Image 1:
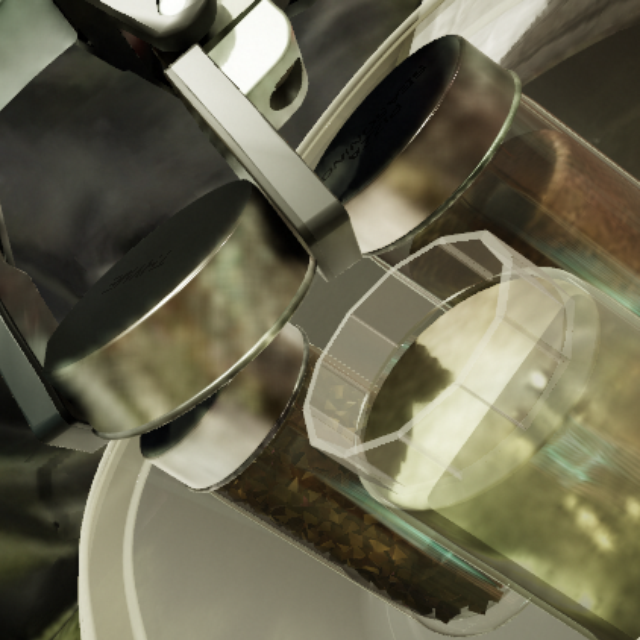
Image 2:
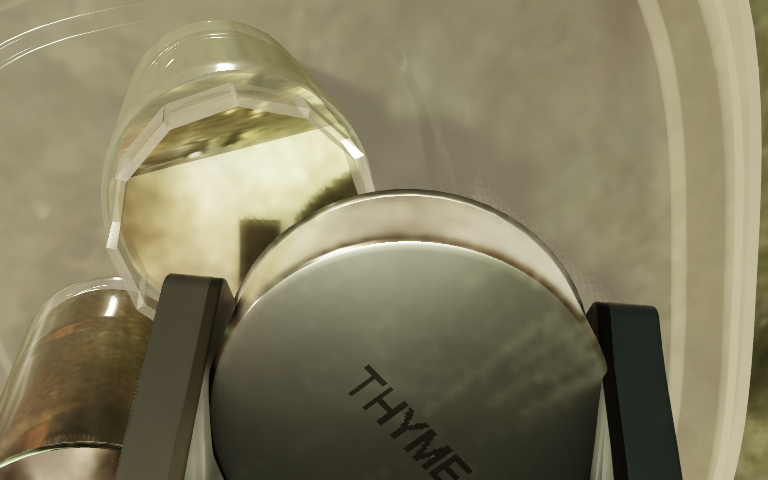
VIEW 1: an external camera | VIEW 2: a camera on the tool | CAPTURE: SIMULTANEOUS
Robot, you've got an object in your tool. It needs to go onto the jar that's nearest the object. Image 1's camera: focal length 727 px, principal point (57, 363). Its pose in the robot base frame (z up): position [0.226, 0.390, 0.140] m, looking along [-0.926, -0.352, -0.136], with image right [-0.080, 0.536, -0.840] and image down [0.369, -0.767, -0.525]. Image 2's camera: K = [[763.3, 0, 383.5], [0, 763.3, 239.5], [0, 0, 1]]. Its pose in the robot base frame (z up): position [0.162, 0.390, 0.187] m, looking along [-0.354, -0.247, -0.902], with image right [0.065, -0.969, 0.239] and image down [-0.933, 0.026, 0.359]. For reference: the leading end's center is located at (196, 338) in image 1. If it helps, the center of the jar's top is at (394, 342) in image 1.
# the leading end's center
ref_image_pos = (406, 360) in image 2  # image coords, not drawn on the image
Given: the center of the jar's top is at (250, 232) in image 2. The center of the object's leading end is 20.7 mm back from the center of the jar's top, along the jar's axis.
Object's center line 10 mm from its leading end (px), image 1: (155, 293)
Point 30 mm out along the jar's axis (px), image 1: (224, 227)
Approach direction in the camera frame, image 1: [0.84, 0.52, 0.14]
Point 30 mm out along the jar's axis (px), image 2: (274, 334)
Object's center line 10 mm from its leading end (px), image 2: (407, 405)
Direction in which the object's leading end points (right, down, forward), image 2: [0.02, -0.35, 0.94]
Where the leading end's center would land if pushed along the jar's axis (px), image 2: (369, 290)
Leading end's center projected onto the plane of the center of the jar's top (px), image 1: (299, 405)

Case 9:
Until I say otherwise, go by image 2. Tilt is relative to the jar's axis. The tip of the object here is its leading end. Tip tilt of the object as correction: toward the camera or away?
As correction, the tip should be tilted 6° toward the camera.

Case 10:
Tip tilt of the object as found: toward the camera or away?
As found, the tip is tilted 6° away from the camera.

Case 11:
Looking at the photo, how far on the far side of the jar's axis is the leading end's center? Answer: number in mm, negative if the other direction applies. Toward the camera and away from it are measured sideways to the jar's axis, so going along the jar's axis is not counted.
15.4

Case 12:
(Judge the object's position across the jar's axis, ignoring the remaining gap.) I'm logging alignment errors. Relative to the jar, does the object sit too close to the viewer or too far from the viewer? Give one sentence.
It sits too far from the viewer.

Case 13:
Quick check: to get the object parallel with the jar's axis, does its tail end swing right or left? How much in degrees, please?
Right, 14°

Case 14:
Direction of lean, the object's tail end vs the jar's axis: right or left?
Left
